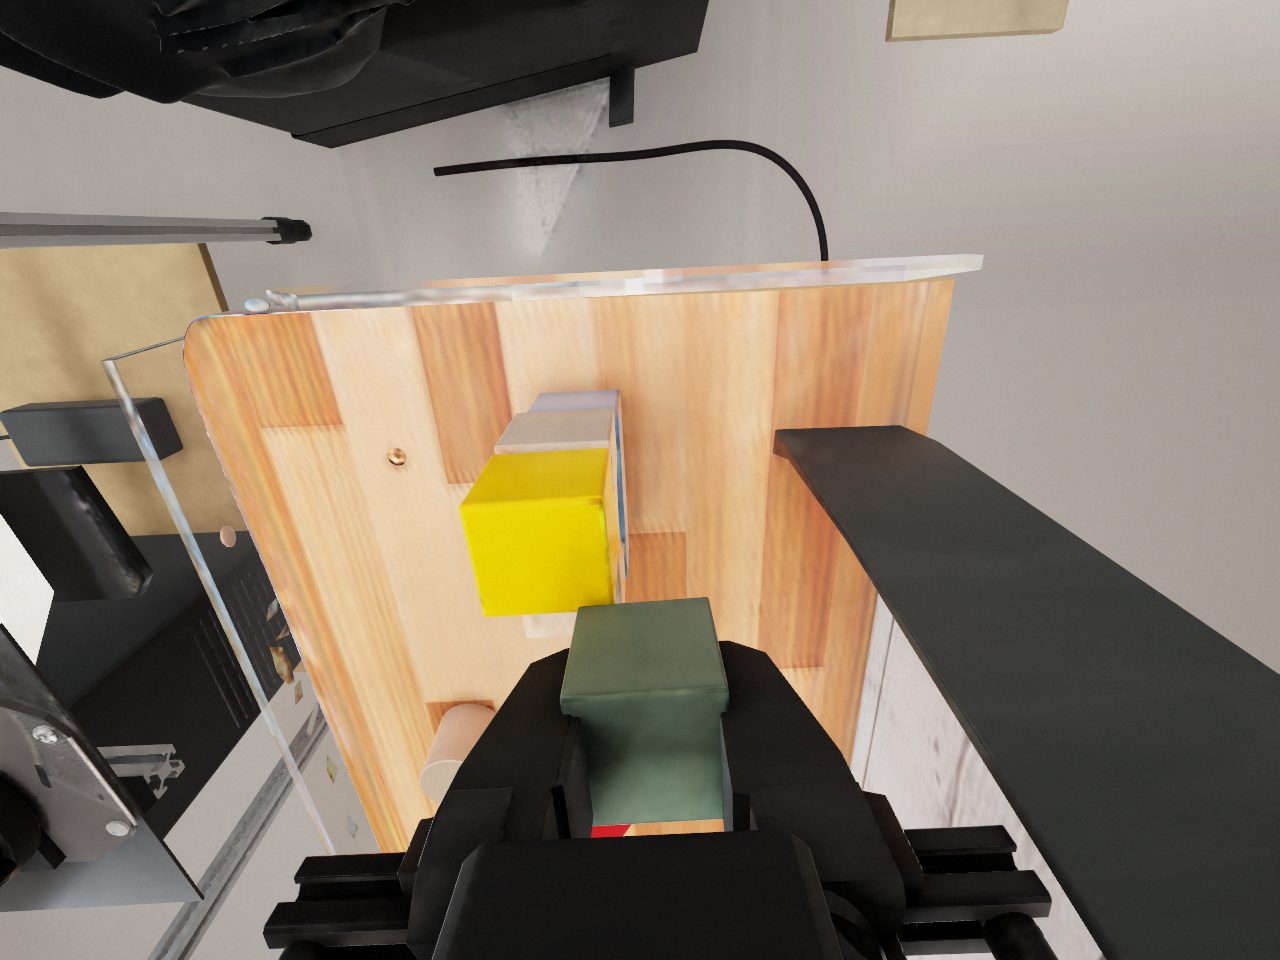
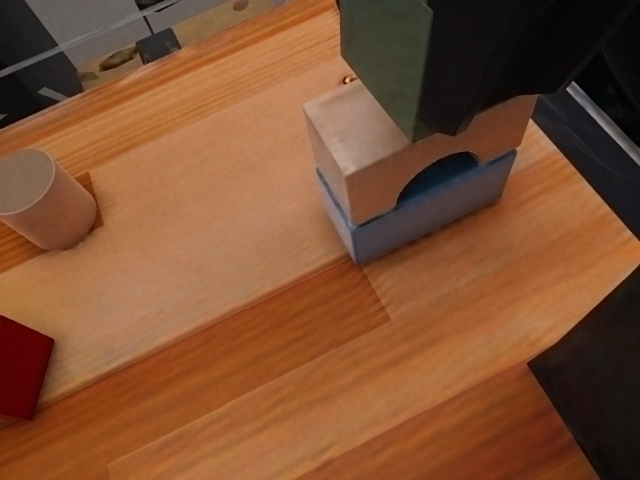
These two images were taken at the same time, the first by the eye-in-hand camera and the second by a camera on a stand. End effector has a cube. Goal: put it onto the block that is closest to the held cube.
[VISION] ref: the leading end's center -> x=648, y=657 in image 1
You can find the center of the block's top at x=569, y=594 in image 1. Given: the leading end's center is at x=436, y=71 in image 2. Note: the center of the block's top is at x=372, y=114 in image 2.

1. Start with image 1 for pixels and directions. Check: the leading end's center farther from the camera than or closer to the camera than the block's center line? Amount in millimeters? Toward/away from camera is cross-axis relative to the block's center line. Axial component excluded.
7.9 mm closer
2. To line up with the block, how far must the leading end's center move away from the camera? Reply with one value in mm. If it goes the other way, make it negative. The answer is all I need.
7.9
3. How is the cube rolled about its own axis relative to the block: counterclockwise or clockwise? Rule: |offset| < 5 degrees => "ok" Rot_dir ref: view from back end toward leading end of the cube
ok
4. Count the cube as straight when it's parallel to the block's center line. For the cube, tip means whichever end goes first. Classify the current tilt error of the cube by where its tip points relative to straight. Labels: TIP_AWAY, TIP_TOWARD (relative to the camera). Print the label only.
TIP_AWAY
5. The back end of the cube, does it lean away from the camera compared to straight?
No
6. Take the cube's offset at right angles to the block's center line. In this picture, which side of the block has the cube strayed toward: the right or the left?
It has strayed toward the right.
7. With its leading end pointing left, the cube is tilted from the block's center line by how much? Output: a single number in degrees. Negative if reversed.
-1
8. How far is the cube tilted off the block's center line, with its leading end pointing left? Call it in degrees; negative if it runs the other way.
-1
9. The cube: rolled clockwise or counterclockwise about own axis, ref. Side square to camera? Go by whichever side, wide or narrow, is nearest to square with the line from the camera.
Counterclockwise
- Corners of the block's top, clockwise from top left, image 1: x=509, y=549, x=618, y=544, x=625, y=636, x=525, y=640
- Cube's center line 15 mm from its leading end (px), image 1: x=649, y=706
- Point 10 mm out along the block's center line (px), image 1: x=565, y=617
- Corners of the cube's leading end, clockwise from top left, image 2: x=339, y=56, x=457, y=9, x=540, y=87, x=411, y=146
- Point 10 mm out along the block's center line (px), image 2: x=370, y=89
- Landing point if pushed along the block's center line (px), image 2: x=428, y=161
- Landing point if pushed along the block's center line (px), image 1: x=645, y=575
